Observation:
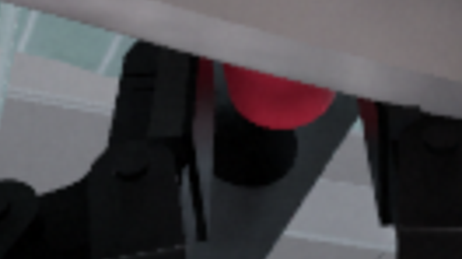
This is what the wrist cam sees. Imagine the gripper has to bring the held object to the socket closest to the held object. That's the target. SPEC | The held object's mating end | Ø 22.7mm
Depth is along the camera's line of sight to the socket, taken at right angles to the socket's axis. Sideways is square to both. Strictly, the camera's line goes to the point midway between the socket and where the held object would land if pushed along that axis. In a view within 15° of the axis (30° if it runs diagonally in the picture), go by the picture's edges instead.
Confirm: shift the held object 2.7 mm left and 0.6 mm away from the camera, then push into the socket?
No. Swing the held object's back end 18° right and 10° away from the camera, pivoting on its leading end. Then make that move, and guide it straight in.
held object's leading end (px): x=282, y=88
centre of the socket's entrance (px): x=242, y=135
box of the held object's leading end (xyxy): [231, 48, 333, 132]
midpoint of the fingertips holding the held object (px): x=282, y=61
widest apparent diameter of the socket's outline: 117 px
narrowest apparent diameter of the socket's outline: 93 px
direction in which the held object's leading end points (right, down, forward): [0.01, 0.70, 0.72]
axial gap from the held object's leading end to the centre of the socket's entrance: 19.1 mm
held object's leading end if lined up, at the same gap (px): x=271, y=80
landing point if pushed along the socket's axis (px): x=252, y=144
